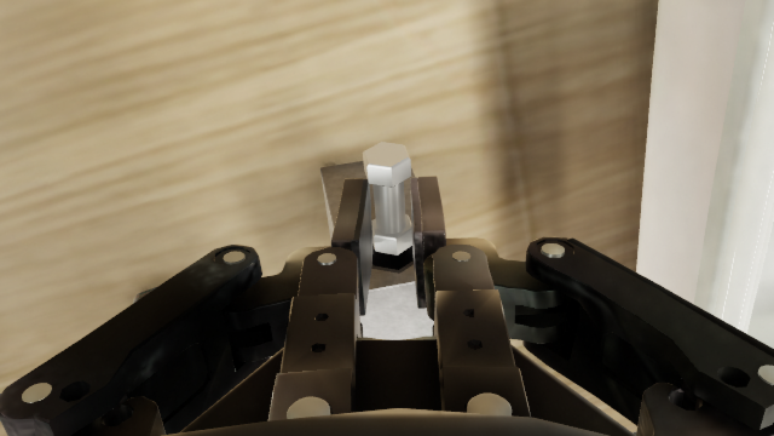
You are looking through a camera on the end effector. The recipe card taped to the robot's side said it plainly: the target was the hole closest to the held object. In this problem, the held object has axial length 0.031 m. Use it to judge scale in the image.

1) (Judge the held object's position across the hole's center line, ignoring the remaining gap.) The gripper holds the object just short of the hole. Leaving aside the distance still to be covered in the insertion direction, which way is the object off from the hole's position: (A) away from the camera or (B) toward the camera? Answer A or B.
B

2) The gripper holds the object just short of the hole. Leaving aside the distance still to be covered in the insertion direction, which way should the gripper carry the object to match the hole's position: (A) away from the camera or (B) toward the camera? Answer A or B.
A

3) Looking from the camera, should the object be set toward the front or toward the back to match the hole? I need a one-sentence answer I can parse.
It should be set toward the back.
